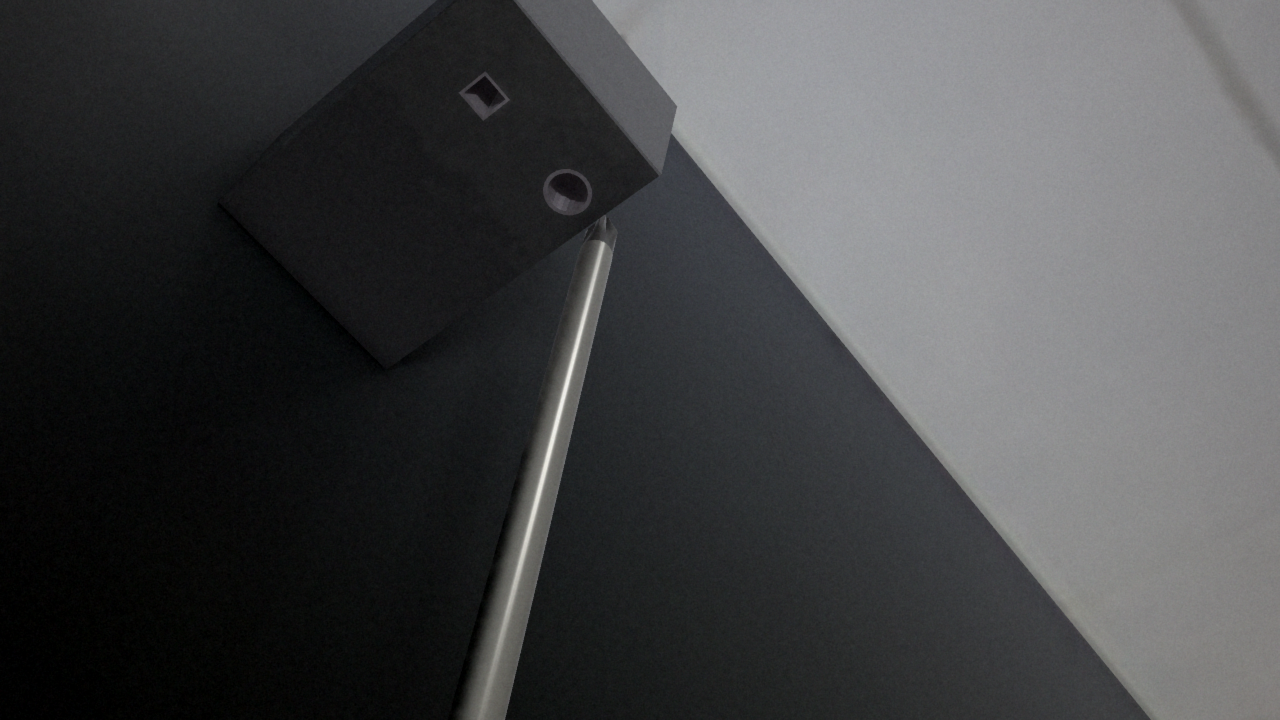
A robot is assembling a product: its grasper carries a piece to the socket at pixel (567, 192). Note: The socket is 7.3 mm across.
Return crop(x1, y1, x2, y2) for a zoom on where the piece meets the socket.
crop(500, 110, 730, 340)
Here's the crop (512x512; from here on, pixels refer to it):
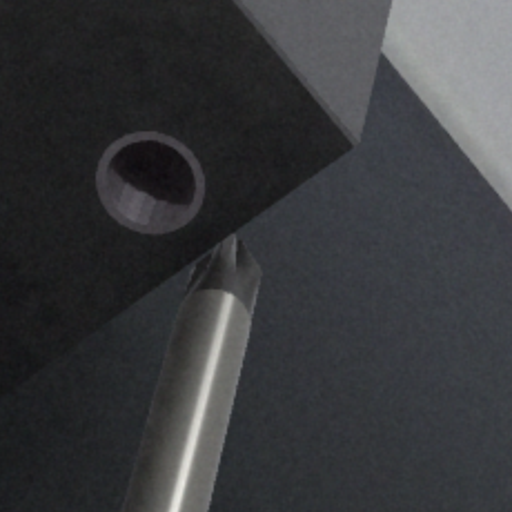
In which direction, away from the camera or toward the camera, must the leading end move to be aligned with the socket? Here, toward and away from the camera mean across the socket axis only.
away
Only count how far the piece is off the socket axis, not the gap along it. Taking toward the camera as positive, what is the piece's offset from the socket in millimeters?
2.8 mm
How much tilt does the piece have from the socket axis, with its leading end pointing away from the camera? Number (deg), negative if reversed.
-1
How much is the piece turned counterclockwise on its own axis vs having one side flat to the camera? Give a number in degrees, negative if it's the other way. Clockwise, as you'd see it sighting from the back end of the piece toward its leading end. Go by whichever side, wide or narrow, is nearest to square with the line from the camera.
-29
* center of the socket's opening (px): [150, 183]
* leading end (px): [234, 241]
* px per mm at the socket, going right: 12.7
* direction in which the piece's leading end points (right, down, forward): [0.09, -0.54, 0.84]
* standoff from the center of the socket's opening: 10.7 mm
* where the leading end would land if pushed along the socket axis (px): [251, 184]
